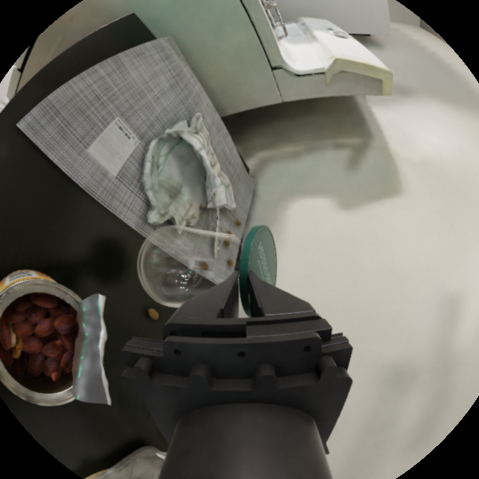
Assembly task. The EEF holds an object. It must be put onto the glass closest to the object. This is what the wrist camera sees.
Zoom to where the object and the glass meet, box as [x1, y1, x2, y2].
[170, 170, 320, 320]
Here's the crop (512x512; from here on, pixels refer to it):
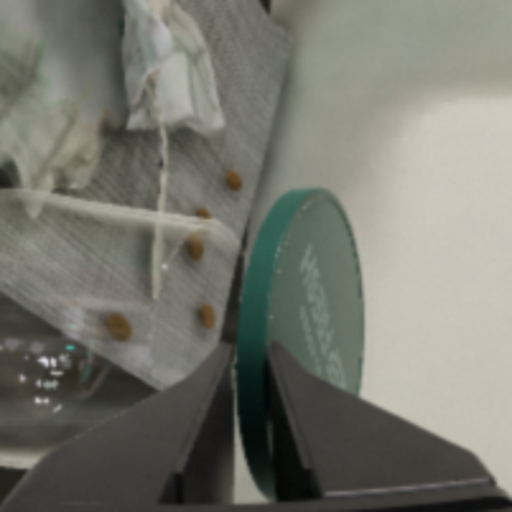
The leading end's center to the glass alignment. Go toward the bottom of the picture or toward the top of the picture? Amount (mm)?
0.0 mm
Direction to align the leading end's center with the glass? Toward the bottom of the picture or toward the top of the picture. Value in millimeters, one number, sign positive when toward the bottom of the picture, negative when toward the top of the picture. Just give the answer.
0.0
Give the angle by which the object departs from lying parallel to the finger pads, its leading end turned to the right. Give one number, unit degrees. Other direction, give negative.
-66.8
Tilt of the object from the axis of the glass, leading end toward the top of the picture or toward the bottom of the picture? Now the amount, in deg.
Up, 0.8°
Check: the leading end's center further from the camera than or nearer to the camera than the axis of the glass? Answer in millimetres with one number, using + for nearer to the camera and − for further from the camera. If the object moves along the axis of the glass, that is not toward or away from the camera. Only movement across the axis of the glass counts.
-5.9
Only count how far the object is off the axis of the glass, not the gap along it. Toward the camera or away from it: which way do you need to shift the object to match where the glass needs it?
Toward
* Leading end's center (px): (301, 347)
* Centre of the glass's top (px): (214, 344)
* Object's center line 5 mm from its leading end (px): (318, 348)
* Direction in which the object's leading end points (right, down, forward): [-0.91, 0.01, 0.42]
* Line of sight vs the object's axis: 70.6°
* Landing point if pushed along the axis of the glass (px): (223, 344)
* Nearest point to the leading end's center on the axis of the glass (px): (294, 347)
